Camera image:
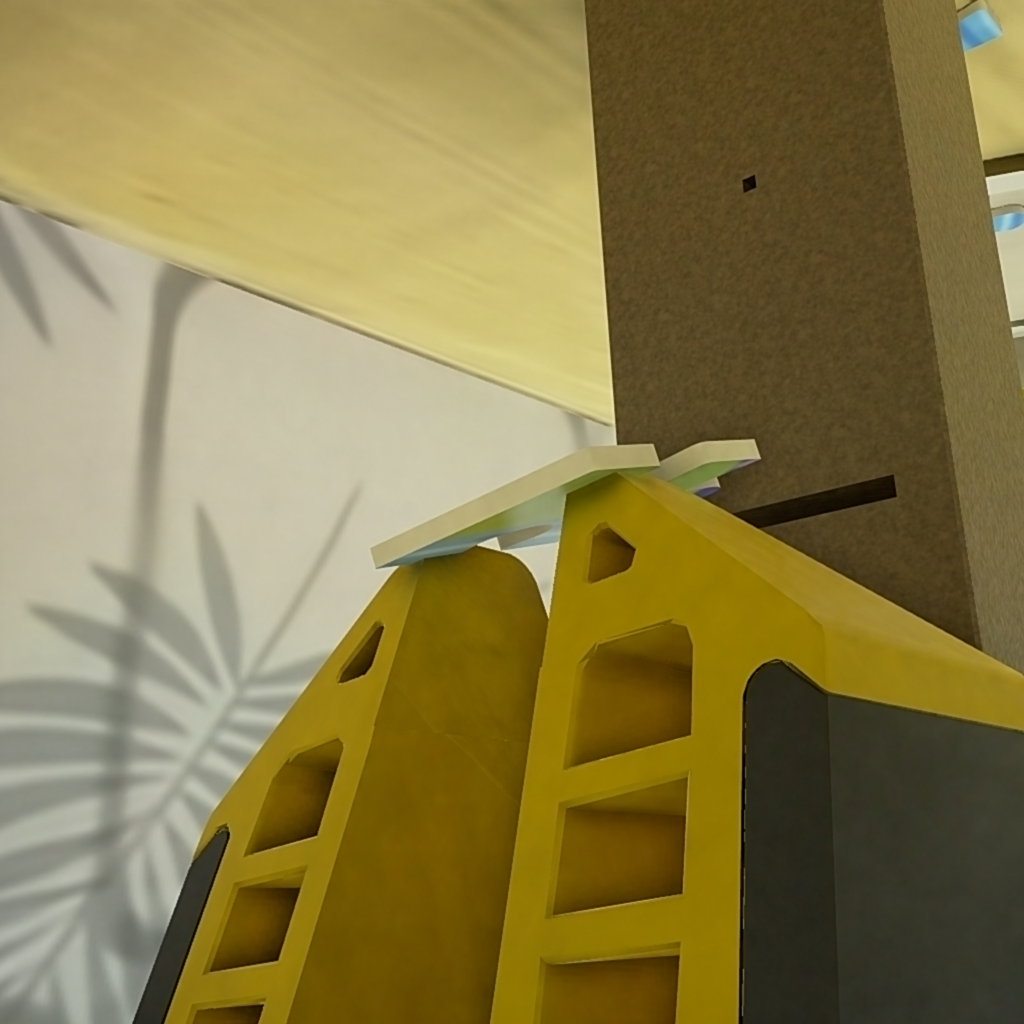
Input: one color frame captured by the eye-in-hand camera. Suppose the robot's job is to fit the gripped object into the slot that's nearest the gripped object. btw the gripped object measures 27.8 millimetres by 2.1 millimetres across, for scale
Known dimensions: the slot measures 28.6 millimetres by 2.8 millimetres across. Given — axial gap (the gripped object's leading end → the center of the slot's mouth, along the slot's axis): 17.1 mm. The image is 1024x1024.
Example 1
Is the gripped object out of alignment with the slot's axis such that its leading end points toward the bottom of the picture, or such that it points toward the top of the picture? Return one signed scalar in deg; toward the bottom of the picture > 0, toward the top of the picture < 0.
-12

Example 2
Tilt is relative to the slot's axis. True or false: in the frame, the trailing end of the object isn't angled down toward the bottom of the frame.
False

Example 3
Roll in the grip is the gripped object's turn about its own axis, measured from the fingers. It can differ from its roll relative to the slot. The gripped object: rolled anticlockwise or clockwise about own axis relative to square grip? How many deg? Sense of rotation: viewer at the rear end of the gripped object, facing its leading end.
1° clockwise

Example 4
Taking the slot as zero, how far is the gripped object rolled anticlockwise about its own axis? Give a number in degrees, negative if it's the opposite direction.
+7

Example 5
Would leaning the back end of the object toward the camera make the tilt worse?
Yes

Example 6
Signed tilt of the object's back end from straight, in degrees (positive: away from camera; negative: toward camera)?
-7°

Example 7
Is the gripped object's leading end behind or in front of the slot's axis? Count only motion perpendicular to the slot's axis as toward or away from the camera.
Behind

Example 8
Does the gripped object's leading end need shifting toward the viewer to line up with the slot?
Yes

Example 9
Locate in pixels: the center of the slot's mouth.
(786, 511)

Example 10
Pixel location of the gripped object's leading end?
(699, 489)

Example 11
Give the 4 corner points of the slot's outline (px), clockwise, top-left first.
(688, 523), (893, 474), (896, 497), (690, 544)

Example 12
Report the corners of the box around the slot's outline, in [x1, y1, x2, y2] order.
[688, 474, 896, 544]

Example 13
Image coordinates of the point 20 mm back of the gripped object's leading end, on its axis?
(599, 499)

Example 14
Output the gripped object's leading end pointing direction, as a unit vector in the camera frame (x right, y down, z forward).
[0.63, -0.07, 0.77]

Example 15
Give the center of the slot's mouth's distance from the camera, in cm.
15.1 cm

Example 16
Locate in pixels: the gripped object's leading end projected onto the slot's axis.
(712, 485)

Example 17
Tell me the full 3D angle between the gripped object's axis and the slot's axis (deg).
14
